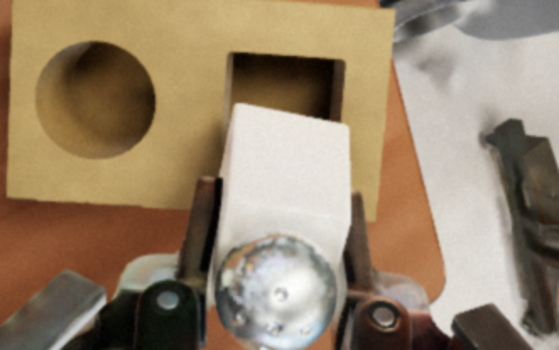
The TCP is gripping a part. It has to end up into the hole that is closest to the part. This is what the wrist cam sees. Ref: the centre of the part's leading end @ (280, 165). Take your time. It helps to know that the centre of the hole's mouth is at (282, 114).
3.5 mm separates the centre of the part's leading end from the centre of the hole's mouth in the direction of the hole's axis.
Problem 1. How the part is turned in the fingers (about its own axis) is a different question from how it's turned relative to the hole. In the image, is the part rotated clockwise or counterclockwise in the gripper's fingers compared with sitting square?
clockwise
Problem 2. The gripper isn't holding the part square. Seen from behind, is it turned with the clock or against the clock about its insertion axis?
It's turned with the clock.
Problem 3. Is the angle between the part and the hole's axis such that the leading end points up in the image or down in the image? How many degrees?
10° up
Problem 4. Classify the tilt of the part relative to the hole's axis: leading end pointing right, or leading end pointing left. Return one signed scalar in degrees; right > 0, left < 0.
+1
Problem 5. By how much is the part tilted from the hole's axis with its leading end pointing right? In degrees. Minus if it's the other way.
+1
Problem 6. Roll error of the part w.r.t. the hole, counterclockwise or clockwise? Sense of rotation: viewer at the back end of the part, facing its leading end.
Clockwise
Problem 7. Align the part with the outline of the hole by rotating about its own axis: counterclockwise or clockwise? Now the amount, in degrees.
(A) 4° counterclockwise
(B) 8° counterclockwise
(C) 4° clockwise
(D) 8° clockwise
B
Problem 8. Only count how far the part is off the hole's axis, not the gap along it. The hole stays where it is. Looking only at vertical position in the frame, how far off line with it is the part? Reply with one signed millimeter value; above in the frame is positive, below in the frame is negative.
-15.5 mm
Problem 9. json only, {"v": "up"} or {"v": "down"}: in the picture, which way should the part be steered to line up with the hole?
{"v": "up"}
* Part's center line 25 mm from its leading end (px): (279, 201)
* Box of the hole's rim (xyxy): [219, 50, 346, 176]
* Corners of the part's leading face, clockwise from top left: (234, 100), (349, 124), (322, 227), (212, 205)
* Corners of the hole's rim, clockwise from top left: (227, 50), (346, 59), (336, 176), (219, 168)
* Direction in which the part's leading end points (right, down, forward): [-0.02, -0.28, 0.96]
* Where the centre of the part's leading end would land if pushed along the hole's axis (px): (279, 163)
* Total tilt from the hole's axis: 10°
